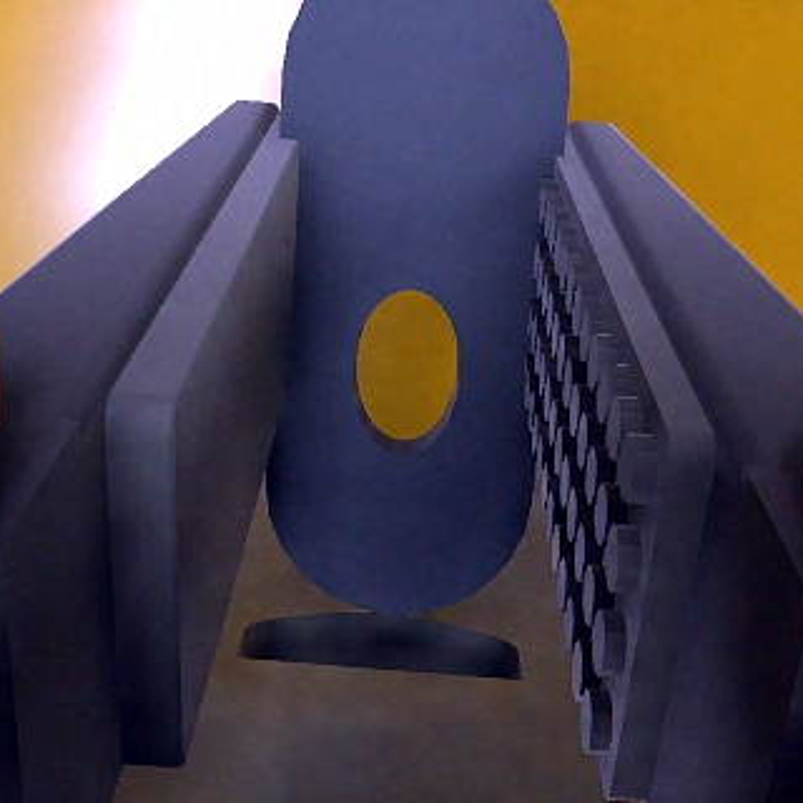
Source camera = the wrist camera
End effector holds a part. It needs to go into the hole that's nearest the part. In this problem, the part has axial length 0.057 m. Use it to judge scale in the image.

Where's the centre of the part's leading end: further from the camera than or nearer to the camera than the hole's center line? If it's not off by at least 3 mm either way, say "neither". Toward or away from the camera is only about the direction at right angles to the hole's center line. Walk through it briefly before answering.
Leading end at (390, 603), hole at (381, 640)
Gap along the axis ≈ 9.1 mm
Pushed straight in, it lands at (384, 691)
Its miss has a component of 51.0 px nearer to the camera
Scale that way ≈ 5.44 px/mm
Offset = 51.0 / 5.44 = 9.4 mm
Final answer: nearer

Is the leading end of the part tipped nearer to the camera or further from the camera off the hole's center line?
nearer

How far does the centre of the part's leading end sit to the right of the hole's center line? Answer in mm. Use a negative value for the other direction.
+0.7
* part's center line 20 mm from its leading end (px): (405, 385)
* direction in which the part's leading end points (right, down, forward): [-0.06, 0.98, 0.18]
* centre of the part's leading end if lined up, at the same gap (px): (387, 557)
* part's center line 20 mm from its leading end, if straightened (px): (406, 393)
